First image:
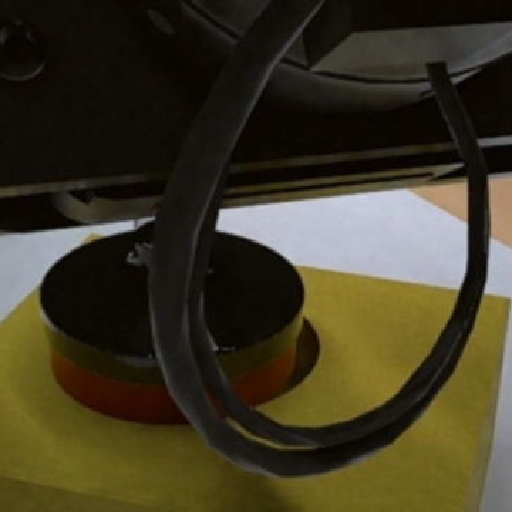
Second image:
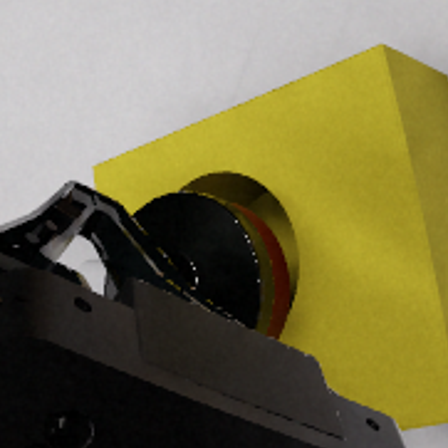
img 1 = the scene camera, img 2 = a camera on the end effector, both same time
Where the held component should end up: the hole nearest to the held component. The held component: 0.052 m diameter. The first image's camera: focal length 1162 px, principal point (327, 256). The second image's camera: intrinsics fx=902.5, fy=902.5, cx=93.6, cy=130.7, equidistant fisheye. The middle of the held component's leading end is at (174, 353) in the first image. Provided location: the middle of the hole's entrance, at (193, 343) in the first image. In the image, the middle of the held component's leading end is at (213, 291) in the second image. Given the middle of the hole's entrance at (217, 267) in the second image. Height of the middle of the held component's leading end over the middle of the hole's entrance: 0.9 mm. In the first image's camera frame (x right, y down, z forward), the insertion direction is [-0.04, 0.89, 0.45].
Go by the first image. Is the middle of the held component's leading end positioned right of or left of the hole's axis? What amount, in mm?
4.0 mm left

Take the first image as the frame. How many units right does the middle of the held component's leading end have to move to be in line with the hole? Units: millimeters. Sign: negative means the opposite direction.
4.0

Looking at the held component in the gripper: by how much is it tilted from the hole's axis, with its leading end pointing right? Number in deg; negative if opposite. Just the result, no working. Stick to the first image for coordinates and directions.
-1

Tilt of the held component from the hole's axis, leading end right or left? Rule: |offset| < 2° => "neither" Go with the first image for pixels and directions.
neither

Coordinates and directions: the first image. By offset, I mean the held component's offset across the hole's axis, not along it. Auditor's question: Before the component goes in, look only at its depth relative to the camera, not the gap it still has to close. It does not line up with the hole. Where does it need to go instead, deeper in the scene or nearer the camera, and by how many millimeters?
Deeper in the scene, 5.1 mm

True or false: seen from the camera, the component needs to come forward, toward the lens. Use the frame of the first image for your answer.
False

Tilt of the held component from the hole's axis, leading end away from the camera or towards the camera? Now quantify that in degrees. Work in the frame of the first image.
1° away
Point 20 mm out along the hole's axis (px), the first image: (192, 258)
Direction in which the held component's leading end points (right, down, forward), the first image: [-0.06, 0.88, 0.47]
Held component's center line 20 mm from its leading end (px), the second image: (166, 291)
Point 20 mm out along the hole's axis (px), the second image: (169, 265)
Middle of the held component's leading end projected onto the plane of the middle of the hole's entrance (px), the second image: (215, 291)
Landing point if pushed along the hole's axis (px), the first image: (174, 357)
